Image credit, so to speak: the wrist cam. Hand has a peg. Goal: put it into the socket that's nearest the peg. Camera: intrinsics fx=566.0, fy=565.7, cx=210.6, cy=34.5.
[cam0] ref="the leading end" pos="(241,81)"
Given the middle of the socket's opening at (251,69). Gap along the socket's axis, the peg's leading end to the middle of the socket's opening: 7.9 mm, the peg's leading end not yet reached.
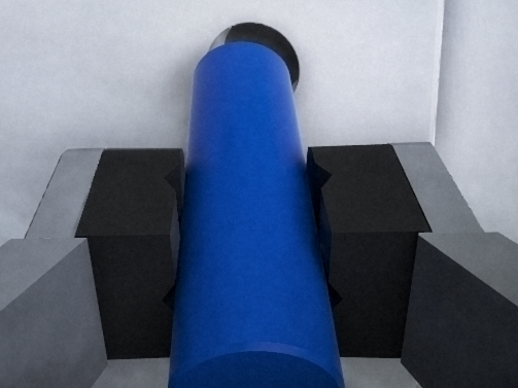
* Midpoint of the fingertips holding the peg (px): (245,182)
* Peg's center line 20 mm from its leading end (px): (245,168)
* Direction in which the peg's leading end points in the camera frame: [0.02, -0.51, 0.86]
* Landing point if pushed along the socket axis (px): (250,69)
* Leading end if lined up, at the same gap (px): (241,81)
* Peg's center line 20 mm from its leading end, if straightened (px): (209,121)
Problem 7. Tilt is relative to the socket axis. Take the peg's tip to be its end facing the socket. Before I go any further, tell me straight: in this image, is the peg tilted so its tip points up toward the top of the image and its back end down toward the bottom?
Yes
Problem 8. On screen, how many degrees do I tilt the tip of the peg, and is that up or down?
19.8°, down
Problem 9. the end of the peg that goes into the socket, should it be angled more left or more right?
right
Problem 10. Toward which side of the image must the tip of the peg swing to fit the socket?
Right
